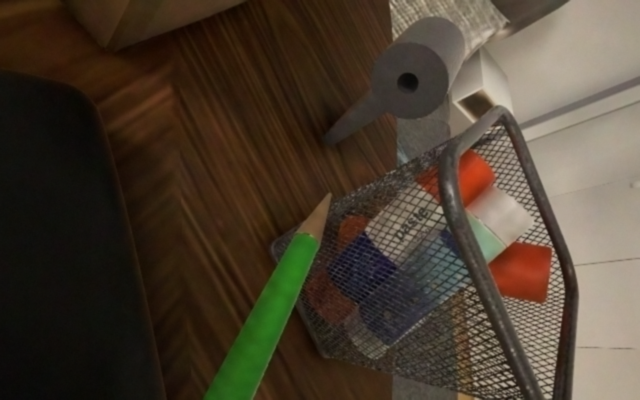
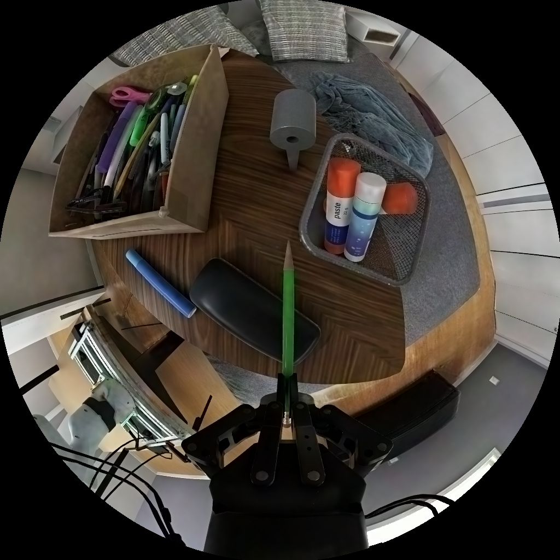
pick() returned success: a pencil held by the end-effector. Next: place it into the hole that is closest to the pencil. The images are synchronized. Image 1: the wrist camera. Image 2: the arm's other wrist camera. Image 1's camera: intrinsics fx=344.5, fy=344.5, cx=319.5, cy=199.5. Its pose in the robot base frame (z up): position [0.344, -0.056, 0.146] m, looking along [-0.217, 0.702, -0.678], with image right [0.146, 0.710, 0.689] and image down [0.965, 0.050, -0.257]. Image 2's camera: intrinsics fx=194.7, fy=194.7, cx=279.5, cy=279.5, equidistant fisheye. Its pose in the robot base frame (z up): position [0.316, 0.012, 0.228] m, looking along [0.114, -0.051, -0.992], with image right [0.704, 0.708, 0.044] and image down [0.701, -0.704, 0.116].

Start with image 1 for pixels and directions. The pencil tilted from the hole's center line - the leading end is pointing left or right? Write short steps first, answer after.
Leading end at (330, 194)
50 mm back along its center line: (271, 312)
If it were straight, that would be at (248, 306)
The difference has a component of 24.3 px right
At about 3.64 px/mm, that's 24.3 / 3.64 = 6.7 mm
Its back end leans asin(6.7 / 50) = 8° that way, so its leading end points left
=> left
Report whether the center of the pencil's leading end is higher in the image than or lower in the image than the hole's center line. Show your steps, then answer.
Leading end at (330, 194), hole at (407, 83)
Gap along the axis ≈ 95.7 mm
Pushed straight in, it lands at (404, 91)
Its miss has a component of 8.6 px down in the image
Scale that way ≈ 1.82 px/mm
Offset = 8.6 / 1.82 = 4.7 mm
=> lower
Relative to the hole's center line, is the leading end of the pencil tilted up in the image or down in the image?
down
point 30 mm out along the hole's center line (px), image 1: (390, 106)
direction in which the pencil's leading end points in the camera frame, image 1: [0.32, -0.61, 0.73]
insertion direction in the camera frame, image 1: [0.44, -0.59, 0.67]
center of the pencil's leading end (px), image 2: (288, 240)
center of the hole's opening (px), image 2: (292, 139)
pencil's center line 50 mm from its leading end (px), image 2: (288, 300)
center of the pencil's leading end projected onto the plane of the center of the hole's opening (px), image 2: (295, 142)
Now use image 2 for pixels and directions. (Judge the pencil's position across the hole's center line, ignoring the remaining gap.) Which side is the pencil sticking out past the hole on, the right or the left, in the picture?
right
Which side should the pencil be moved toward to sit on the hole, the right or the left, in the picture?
left
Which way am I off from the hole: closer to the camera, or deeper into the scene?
Deeper into the scene.
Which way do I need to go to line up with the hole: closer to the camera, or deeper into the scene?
Closer to the camera.
